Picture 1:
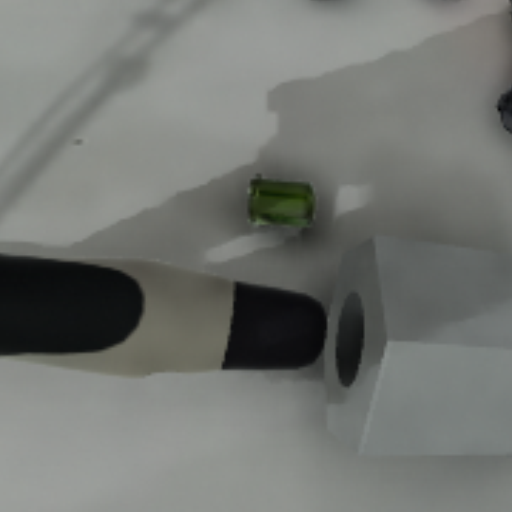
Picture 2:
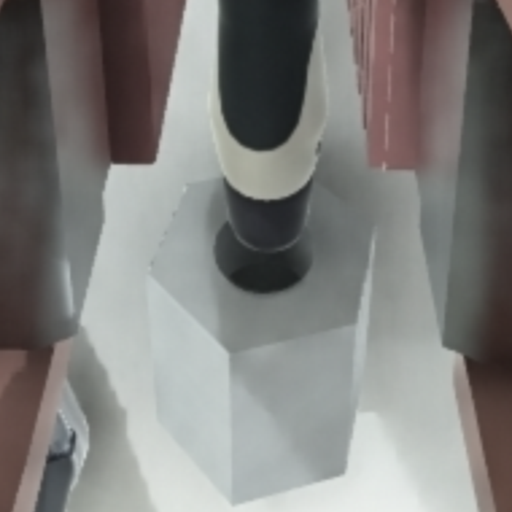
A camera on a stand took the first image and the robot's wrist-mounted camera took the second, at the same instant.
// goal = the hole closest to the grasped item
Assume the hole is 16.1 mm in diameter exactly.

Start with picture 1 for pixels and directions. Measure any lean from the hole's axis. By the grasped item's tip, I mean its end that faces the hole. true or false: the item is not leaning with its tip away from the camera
false
